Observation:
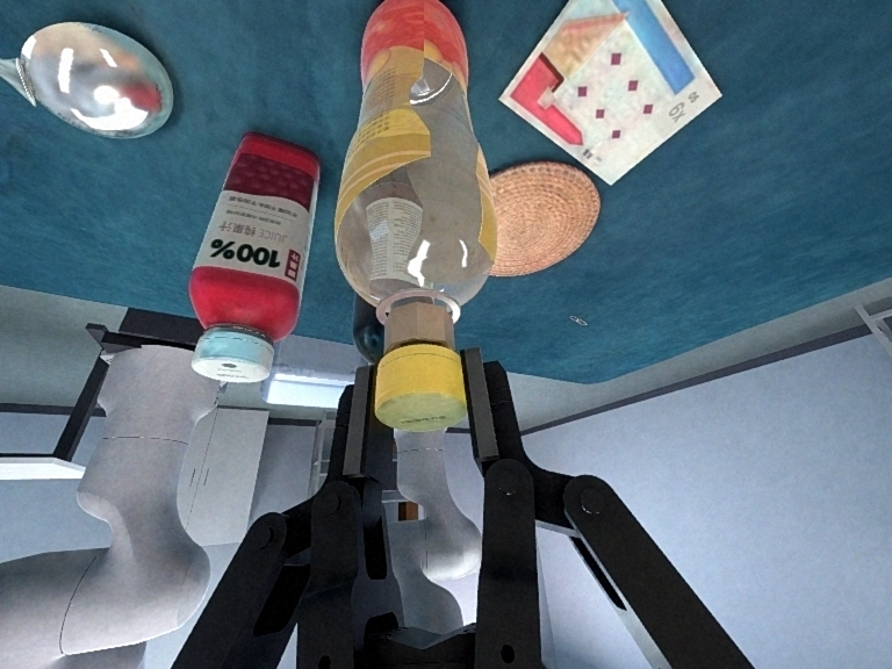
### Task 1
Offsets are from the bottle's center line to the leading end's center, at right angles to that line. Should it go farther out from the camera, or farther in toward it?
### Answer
Farther in toward the camera, 2 mm.
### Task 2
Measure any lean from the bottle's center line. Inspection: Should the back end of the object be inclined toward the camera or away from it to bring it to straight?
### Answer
The back end should be inclined 10° away from the camera.
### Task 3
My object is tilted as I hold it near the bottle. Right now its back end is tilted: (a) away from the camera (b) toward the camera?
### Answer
b
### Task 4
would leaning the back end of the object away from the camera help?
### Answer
yes
